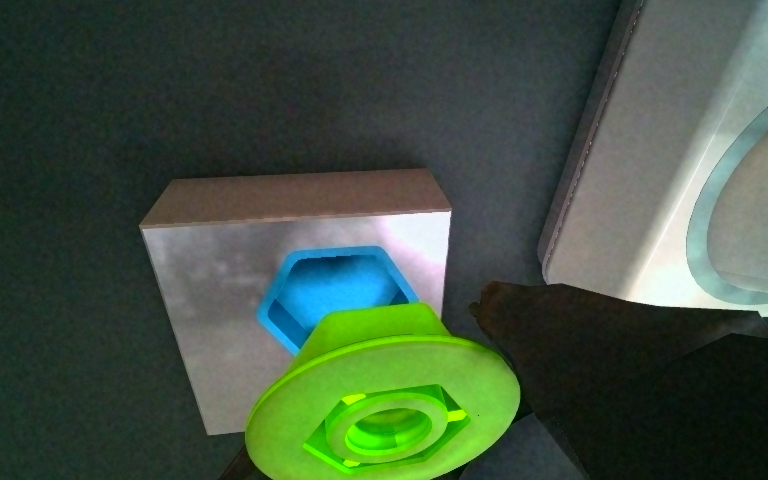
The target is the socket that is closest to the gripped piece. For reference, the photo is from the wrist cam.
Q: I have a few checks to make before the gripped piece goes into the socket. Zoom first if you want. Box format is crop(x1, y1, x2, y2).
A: crop(220, 100, 580, 460)
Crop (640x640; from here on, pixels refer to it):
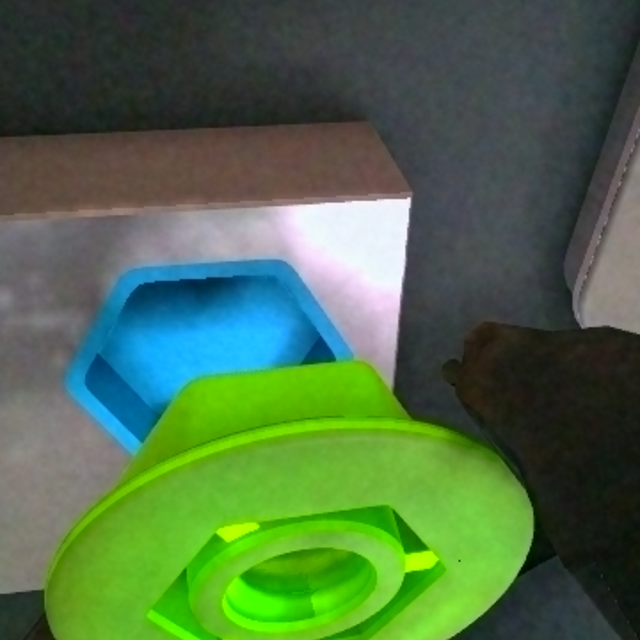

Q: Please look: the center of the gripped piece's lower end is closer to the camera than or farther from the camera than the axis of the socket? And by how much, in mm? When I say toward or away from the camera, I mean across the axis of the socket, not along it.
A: 5.2 mm closer

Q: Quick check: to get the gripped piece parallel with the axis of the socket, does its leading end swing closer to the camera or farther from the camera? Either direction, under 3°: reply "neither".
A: Farther

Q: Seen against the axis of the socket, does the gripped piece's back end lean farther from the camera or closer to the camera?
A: Farther

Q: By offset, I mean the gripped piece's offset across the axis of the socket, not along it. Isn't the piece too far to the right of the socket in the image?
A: Yes

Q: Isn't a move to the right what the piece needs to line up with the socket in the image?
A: No

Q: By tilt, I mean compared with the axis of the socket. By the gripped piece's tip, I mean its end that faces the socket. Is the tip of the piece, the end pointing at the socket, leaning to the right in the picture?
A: No

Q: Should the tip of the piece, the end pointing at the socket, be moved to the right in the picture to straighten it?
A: Yes
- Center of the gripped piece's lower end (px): (276, 461)
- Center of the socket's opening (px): (212, 372)
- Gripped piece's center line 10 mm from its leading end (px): (296, 568)
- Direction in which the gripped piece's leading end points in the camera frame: [-0.17, -0.61, 0.78]
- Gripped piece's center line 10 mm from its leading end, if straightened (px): (291, 559)
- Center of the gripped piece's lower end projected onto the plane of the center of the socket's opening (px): (256, 329)
